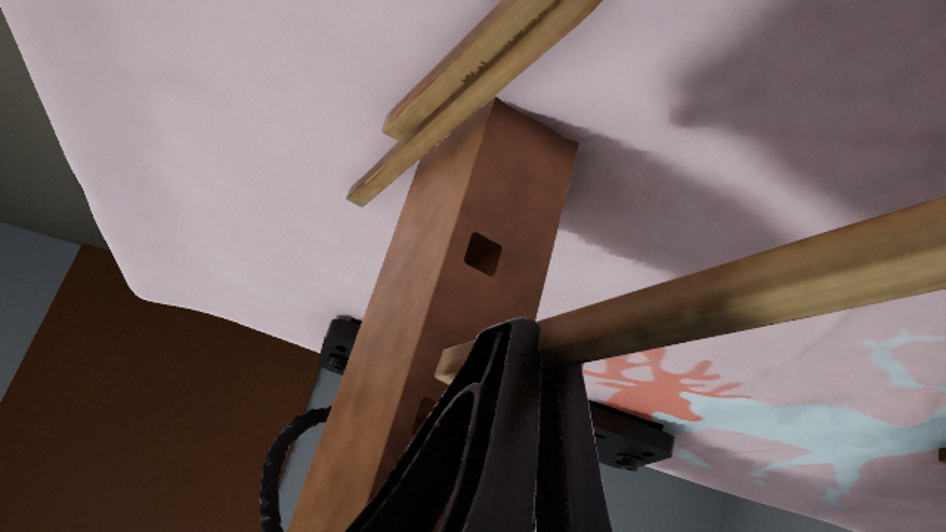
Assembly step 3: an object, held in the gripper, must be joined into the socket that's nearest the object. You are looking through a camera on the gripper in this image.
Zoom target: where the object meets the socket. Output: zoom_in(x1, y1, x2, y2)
zoom_in(330, 280, 520, 470)
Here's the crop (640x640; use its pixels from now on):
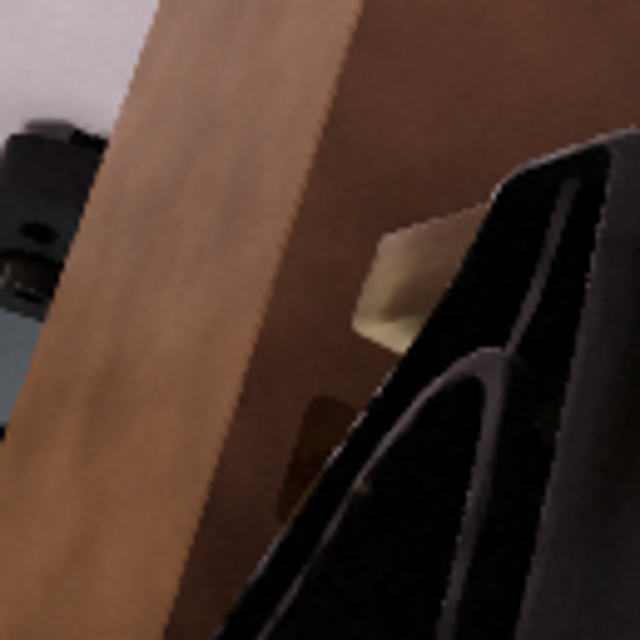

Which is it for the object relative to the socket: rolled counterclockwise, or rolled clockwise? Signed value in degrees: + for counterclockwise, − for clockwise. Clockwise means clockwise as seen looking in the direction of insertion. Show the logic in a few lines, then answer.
Across its leading end, its midline runs from (387, 353) to (421, 255)
Matched to the socket, that would run from (389, 354) to (419, 254)
So it's rolled about 3° clockwise
=> -3

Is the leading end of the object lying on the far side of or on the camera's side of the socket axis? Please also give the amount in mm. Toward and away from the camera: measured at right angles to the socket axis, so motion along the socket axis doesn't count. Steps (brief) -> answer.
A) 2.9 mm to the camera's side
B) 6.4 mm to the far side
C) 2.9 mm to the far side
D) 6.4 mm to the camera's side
Leading end at (404, 303), socket at (351, 479)
Gap along the axis ≈ 17.4 mm
Pushed straight in, it lands at (280, 340)
Its miss has a component of 38.7 px towards the camera
Scale that way ≈ 13.39 px/mm
Offset = 38.7 / 13.39 = 2.9 mm
=> A

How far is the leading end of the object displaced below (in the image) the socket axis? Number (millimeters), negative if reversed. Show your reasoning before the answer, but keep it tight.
Leading end at (404, 303), socket at (351, 479)
Gap along the axis ≈ 17.4 mm
Pushed straight in, it lands at (280, 340)
Its miss has a component of 151.6 px up in the image
Scale that way ≈ 15.17 px/mm
Offset = 151.6 / 15.17 = 10.0 mm
=> -10.0

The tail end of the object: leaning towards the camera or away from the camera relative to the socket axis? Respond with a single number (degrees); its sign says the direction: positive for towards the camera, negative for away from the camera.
0
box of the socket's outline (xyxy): [271, 389, 427, 570]
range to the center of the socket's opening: 17.2 cm
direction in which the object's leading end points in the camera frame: [-0.50, 0.24, 0.83]
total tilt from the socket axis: 1°
